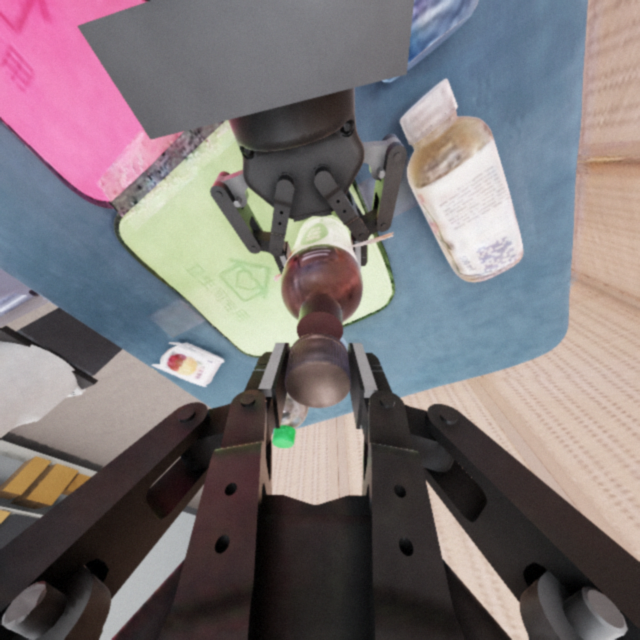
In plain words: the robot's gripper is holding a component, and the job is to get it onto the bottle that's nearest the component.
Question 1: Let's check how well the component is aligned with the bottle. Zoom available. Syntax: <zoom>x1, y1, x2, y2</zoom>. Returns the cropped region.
<zoom>240, 280, 390, 430</zoom>
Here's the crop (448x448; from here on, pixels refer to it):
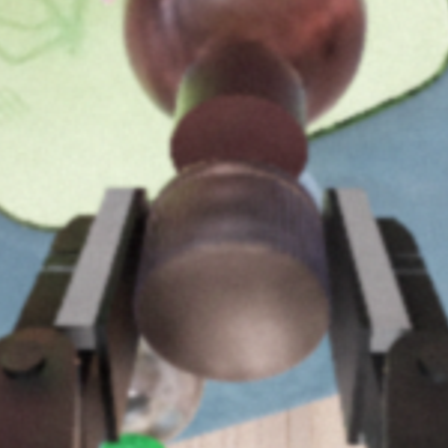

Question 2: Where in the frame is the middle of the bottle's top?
[238, 153]

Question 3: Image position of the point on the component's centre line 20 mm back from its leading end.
[232, 307]

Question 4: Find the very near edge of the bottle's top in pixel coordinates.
[241, 95]

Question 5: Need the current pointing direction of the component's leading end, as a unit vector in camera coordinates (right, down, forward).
[0.01, -0.49, 0.87]

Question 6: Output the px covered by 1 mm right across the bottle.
5.0

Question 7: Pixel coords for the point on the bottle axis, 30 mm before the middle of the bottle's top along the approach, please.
[234, 270]

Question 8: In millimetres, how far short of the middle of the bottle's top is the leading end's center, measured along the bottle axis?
14 mm

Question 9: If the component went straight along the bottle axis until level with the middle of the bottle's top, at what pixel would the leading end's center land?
[236, 179]

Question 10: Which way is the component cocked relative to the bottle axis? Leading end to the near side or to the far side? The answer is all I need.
far side

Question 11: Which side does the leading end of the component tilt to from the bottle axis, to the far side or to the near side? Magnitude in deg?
far side, 7 deg

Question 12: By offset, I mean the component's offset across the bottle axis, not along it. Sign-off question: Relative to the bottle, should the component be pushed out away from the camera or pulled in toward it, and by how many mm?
In toward the camera, 7 mm
